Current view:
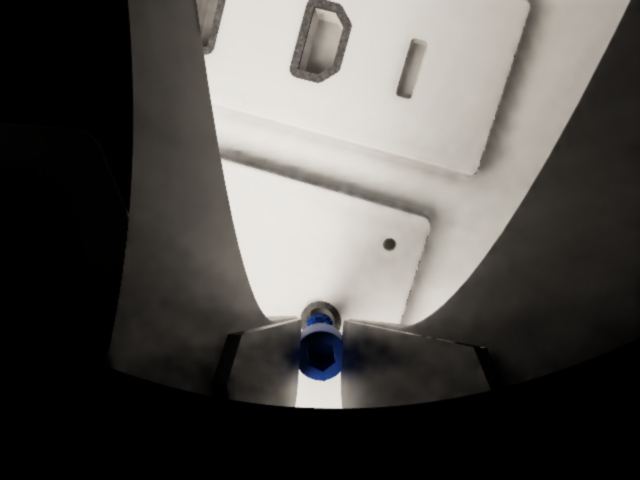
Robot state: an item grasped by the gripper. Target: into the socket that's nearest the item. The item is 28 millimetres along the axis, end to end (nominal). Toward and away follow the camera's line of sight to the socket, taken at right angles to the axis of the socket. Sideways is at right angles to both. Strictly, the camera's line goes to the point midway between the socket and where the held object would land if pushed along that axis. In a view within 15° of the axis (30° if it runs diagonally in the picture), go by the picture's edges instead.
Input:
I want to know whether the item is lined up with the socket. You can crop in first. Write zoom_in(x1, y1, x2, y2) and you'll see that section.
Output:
zoom_in(260, 280, 360, 380)
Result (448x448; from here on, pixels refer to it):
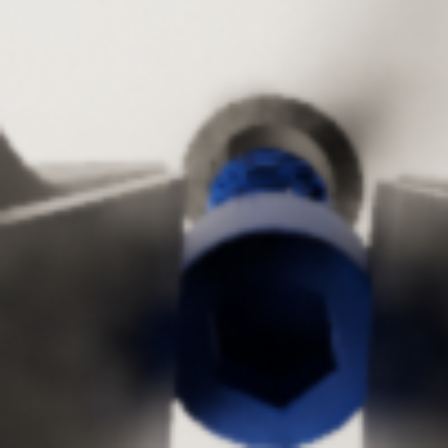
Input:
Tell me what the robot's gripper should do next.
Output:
Tilt the item's tail end 7 degrees left and 4 degrees away from the camera, pivoting on its leading end. Then push it straight in.
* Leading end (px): (268, 205)
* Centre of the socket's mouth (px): (271, 186)
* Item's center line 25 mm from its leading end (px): (272, 324)
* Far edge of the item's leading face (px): (242, 258)
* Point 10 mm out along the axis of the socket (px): (251, 226)
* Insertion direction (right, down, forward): [0.13, -0.09, 0.99]
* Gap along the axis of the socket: 3.1 mm
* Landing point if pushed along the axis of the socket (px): (274, 193)
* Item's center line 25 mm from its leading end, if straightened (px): (210, 324)
